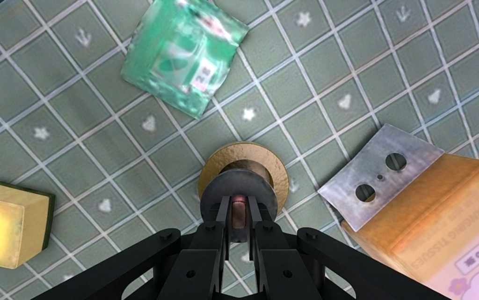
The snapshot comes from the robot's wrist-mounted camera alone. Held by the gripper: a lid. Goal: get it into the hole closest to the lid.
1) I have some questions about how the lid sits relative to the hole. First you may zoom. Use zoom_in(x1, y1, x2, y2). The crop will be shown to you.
zoom_in(150, 120, 300, 270)
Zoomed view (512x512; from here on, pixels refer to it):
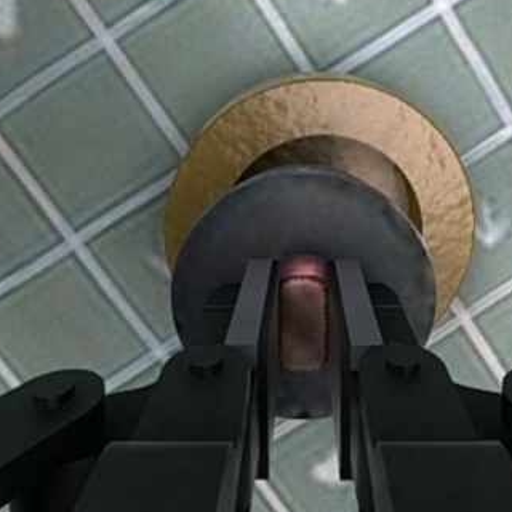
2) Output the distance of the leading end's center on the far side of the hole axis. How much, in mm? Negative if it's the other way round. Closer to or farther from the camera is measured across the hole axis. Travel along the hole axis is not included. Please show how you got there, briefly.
Leading end at [303, 266], hole at [322, 234]
Gap along the axis ≈ 23.8 mm
Pushed straight in, it lands at [299, 231]
Its miss has a component of 7.1 px towards the camera
Scale that way ≈ 3.13 px/mm
Offset = 7.1 / 3.13 = 2.3 mm
Answer: -2.3
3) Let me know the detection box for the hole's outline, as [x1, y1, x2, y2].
[220, 134, 422, 327]
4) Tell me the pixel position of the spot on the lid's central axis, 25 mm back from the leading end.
[303, 321]
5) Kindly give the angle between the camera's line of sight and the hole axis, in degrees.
23°
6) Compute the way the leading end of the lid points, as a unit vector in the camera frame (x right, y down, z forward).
[0.00, -0.16, 0.99]
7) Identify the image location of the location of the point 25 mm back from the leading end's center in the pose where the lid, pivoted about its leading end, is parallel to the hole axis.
[310, 319]
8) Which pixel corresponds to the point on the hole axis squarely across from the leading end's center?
[330, 270]
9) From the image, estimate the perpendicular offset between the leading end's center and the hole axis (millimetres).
7.1 mm
